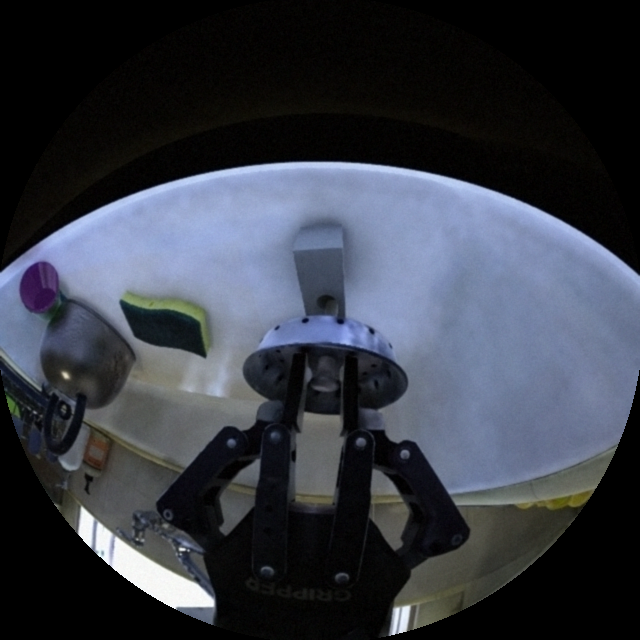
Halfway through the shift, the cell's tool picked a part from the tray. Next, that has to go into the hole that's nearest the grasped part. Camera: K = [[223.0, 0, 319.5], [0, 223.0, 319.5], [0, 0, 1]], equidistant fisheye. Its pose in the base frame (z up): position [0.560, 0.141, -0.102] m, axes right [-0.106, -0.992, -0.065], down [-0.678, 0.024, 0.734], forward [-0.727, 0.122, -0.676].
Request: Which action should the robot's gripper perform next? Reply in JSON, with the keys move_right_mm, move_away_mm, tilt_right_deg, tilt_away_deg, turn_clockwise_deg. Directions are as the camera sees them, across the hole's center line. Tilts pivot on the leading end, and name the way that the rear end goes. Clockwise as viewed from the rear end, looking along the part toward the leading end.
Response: {"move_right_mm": -3.8, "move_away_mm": 2.0, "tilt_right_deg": 2, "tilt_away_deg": -1, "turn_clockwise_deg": 0}
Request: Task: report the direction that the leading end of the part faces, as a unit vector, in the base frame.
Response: [0.02, -0.04, -1.00]
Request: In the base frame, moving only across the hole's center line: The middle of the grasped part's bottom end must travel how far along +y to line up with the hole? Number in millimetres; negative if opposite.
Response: 4.0
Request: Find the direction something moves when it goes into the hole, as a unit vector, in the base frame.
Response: [0.00, 0.00, -1.00]
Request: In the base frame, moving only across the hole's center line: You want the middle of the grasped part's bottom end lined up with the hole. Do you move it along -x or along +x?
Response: -x
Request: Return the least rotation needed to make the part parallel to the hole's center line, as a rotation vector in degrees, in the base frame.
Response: [2, 1, 0]
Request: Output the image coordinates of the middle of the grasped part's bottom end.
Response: x=332, y=303
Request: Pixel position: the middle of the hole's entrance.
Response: x=326, y=302
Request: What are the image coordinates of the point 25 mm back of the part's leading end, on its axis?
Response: x=329, y=332
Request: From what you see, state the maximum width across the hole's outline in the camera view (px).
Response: 20
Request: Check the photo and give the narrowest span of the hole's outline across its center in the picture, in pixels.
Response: 15
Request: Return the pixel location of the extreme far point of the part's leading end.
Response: x=331, y=307
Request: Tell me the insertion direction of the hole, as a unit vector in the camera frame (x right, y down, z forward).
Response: [0.07, -0.73, 0.68]
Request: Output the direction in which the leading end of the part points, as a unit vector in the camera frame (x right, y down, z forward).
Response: [0.10, -0.75, 0.66]
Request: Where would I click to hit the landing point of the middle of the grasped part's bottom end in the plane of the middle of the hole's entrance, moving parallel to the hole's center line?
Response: x=332, y=300
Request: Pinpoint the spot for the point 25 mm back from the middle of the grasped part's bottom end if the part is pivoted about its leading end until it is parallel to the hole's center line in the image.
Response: x=331, y=332
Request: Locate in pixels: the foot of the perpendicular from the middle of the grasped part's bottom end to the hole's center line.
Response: x=326, y=304
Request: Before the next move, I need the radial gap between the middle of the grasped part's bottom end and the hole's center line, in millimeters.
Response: 4.3
